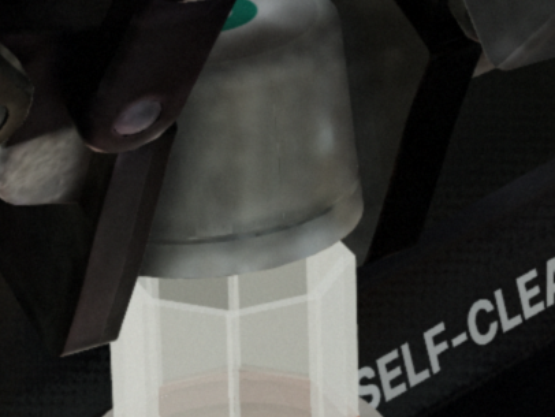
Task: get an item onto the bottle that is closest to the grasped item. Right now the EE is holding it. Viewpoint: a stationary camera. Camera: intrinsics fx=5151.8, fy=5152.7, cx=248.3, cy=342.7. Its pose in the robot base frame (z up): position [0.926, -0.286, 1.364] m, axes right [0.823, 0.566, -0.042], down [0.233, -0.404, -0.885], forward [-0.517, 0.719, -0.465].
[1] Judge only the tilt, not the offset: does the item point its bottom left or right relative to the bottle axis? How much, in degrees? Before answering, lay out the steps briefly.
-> Bottom at (214, 223)
10 mm back along its center line: (205, 135)
If it were straight, that would be at (210, 137)
The difference has a component of 4.8 px left
At about 9.52 px/mm, that's 4.8 / 9.52 = 0.5 mm
Its upper end leans asin(0.5 / 10) = 3° that way, so its bottom points right
Answer: 3° right

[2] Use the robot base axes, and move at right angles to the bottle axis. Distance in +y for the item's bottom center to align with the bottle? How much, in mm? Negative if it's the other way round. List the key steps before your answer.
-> Move right ≈ 1.6 mm, along [0.81, 0.59, 0.00]
Move away from the camera ≈ -1.3 mm, along [-0.59, 0.81, 0.00]
y: 1.6 × 0.59 + -1.3 × 0.81 = -0.1 mm
Answer: -0.1

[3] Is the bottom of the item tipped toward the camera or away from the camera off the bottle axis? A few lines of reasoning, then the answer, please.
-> If it were straight, the item would be seen about 64° from end-on
It's seen about 67° from end-on
Its upper end leans 67 - 64 = 3° away from the camera, so its bottom points toward the camera
Answer: Toward

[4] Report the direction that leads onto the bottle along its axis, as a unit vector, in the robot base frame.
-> [0.00, 0.00, -1.00]

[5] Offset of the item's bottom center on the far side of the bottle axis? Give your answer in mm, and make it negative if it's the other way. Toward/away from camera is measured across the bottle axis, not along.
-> 1.3

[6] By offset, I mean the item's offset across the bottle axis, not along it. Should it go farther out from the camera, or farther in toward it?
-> Farther in toward the camera, 1.3 mm.

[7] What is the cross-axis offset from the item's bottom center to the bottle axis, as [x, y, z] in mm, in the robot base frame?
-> [2.1, -0.1, 0.0]

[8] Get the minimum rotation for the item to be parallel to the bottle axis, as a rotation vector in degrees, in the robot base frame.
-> [1, 4, 0]

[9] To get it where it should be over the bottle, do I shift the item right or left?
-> right

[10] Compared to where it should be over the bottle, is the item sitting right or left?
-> left
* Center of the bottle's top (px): (232, 258)
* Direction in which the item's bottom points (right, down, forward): [0.09, 0.91, 0.41]
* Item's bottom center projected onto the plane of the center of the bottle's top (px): (216, 253)
